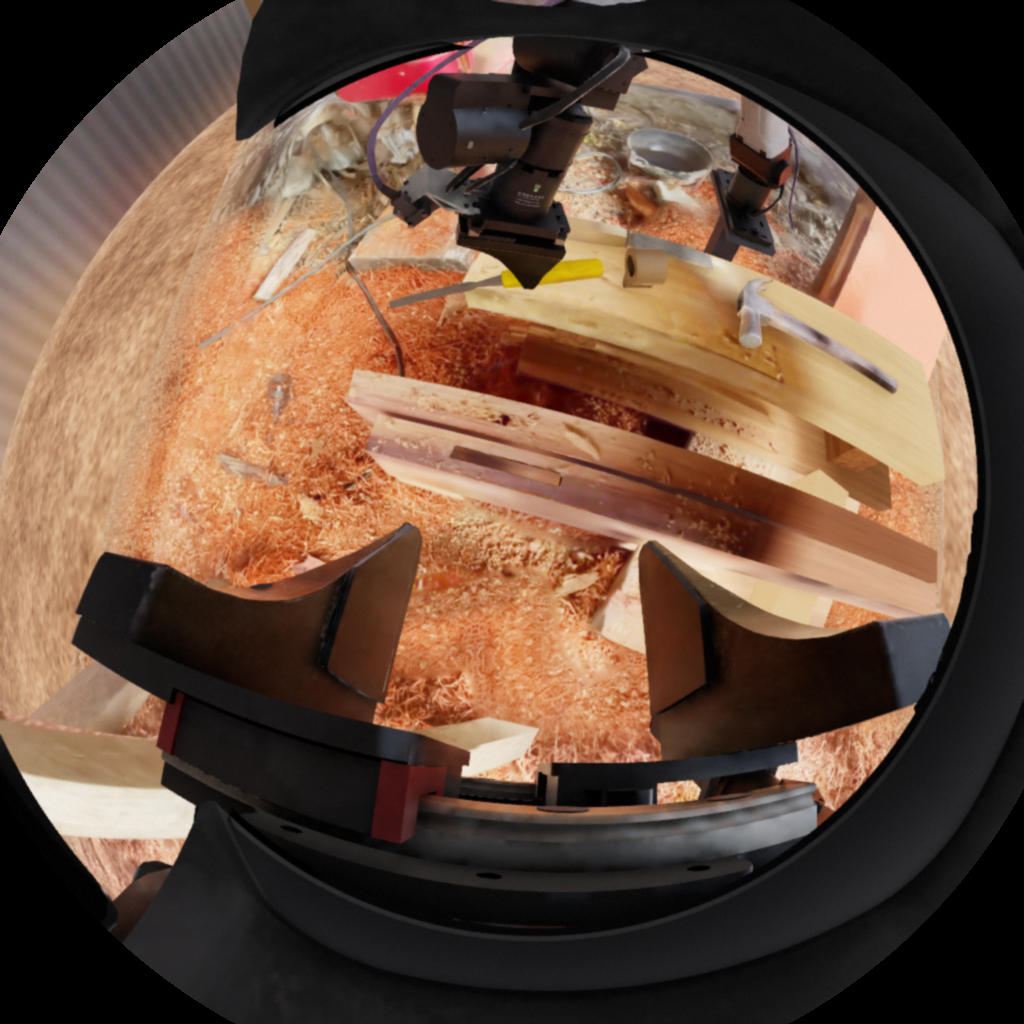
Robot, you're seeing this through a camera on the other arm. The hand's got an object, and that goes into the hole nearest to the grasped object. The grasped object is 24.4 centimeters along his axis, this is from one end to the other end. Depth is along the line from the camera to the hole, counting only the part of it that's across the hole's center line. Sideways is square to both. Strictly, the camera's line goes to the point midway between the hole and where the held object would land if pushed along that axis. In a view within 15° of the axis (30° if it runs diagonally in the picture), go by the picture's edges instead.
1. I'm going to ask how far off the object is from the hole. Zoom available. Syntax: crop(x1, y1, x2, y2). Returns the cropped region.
crop(540, 210, 680, 350)
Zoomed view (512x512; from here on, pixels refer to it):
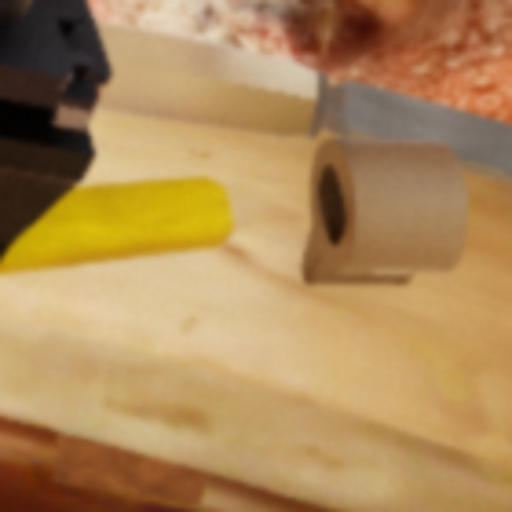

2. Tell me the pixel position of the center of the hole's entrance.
(331, 204)

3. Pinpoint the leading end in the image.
(229, 211)

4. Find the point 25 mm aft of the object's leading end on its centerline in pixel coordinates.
(149, 218)

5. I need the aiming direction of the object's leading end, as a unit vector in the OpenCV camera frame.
[0.99, -0.14, -0.10]

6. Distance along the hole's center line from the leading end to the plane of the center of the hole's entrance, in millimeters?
33 mm

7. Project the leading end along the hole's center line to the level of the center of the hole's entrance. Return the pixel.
(330, 210)

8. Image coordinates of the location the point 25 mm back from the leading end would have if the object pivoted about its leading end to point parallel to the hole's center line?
(149, 213)

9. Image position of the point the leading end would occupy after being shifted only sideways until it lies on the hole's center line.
(230, 205)

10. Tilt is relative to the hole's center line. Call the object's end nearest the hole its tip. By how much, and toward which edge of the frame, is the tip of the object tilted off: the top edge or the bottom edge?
3.4° toward the top edge

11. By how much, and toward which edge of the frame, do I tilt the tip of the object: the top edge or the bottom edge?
3.4° toward the bottom edge

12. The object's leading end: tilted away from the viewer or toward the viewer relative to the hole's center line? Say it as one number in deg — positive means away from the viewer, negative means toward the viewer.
-3.1

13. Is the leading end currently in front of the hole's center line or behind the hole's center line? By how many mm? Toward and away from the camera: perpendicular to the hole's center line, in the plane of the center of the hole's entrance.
Hard to tell from this view: somewhere between 8 mm in front and 7 mm behind. I'd look again from closer, or from another side.
